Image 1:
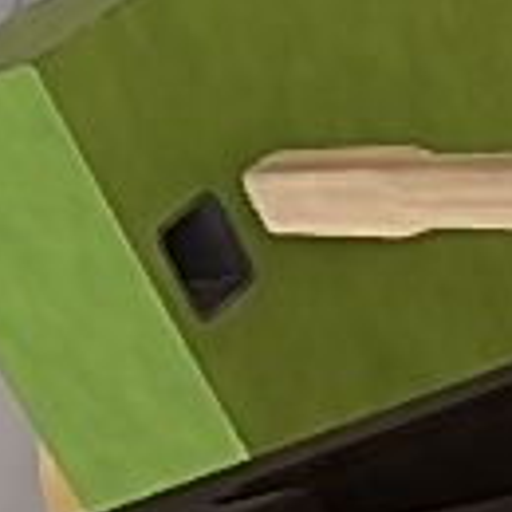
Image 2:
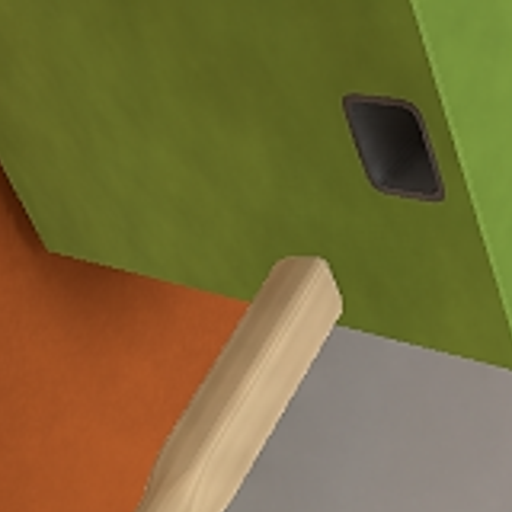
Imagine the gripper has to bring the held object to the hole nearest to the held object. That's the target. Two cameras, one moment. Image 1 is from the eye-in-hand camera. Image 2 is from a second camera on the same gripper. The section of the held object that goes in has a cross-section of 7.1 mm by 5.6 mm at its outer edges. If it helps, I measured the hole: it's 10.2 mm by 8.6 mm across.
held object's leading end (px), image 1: [271, 192]
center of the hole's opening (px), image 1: [206, 256]
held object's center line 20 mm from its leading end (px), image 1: [368, 191]
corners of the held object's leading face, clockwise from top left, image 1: [233, 175], [276, 147], [309, 208], [266, 237]
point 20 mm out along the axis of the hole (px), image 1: [333, 237]
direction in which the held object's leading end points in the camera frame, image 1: [-0.59, -0.02, 0.81]
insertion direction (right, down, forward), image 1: [-0.77, 0.10, 0.63]
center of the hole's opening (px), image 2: [393, 148]
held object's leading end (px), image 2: [313, 279]
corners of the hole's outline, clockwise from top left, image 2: [344, 100], [413, 107], [442, 196], [375, 186]
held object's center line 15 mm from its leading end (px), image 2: [248, 388]
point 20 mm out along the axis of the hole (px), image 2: [259, 278]
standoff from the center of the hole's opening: 13.5 mm
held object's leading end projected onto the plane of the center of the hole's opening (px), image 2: [401, 193]
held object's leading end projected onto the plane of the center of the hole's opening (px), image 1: [188, 207]
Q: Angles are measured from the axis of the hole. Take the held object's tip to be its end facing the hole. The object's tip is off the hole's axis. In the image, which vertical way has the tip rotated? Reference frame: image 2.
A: Up
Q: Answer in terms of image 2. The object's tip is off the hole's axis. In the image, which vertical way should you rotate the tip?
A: Down
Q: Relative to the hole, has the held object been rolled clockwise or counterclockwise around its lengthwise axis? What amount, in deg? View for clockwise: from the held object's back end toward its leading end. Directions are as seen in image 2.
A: clockwise, 0.6°
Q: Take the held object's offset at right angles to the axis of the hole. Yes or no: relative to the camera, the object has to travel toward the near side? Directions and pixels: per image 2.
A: Yes
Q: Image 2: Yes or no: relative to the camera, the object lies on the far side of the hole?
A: Yes
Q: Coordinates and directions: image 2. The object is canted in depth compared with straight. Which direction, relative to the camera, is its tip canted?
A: Away from the camera
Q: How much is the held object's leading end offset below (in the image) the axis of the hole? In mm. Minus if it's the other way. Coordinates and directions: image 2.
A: 3.7
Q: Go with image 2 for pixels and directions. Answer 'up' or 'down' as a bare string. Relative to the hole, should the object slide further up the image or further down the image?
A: up
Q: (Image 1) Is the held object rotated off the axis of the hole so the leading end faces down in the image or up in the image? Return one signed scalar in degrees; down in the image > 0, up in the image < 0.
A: -4.6
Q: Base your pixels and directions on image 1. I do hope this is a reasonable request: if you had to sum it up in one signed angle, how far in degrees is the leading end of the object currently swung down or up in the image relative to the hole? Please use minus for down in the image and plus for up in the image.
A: +4.6°
